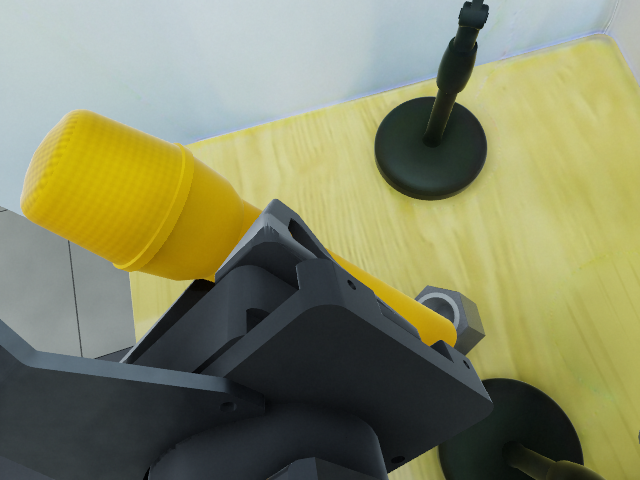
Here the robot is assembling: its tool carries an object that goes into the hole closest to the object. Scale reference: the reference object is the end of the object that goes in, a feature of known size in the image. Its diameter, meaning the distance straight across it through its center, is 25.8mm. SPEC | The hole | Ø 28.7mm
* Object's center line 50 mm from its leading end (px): (398, 317)
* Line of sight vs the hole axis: 25°
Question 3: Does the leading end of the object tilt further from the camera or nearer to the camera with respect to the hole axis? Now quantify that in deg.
Nearer, 7°
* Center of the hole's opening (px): (434, 316)
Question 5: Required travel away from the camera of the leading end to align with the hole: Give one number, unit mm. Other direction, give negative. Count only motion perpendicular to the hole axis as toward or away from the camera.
17
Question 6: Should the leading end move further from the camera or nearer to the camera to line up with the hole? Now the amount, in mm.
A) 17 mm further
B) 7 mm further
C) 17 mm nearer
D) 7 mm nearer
A
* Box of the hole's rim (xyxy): [415, 297, 454, 337]
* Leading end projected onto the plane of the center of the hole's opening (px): (449, 340)
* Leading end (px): (440, 336)
